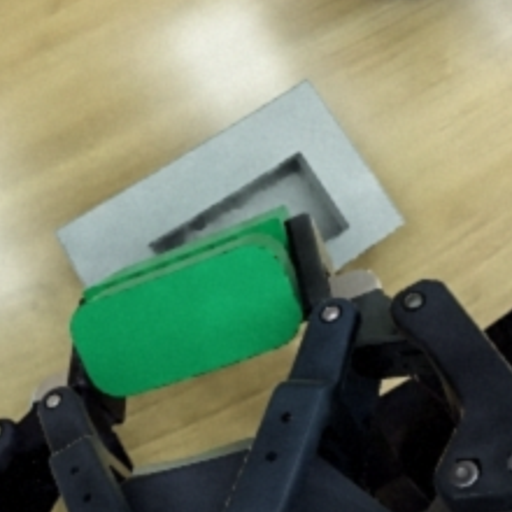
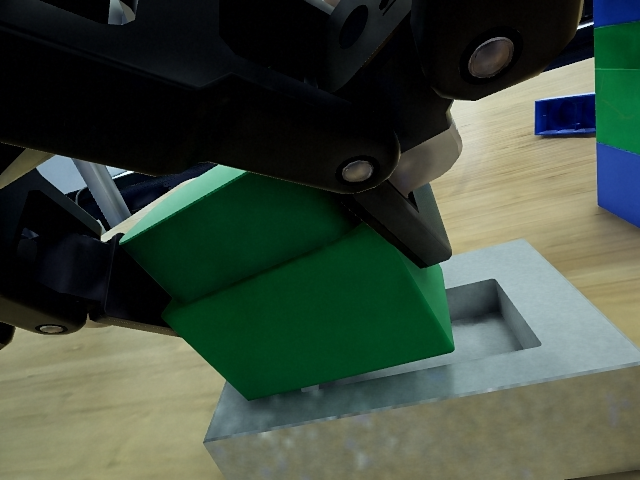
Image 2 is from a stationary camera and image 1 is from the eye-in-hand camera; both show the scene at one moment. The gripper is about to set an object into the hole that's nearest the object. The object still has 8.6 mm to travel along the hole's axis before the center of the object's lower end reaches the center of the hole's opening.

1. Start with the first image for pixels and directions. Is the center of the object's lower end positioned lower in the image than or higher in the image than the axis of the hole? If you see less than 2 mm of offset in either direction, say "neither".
Lower

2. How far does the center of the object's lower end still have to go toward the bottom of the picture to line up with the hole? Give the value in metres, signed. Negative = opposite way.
-0.015

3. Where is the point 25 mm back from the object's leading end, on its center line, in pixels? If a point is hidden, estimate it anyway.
(204, 296)

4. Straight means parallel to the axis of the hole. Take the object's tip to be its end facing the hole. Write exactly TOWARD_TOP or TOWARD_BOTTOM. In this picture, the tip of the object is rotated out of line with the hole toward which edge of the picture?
TOWARD_TOP

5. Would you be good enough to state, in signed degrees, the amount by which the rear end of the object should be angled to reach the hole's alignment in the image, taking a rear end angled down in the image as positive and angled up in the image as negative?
-11°

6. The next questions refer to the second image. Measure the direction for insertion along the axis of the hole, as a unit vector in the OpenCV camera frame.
[0.30, 0.87, 0.38]

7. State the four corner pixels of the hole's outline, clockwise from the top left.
(310, 320), (494, 277), (543, 345), (300, 392)

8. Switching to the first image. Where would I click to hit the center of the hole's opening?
(249, 237)

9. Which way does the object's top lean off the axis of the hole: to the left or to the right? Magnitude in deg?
9° left

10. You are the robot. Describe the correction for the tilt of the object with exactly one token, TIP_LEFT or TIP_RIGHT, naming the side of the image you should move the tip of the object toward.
TIP_LEFT

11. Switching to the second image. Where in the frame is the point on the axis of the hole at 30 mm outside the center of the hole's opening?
(382, 247)

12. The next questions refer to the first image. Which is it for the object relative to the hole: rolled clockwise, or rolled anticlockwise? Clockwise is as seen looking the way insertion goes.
Clockwise

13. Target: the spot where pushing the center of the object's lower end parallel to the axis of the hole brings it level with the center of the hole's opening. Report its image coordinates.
(217, 279)

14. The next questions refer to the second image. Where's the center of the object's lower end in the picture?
(344, 335)

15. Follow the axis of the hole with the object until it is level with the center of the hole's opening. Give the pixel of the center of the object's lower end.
(351, 357)

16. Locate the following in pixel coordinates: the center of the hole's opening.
(405, 330)

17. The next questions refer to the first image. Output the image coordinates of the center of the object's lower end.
(217, 279)
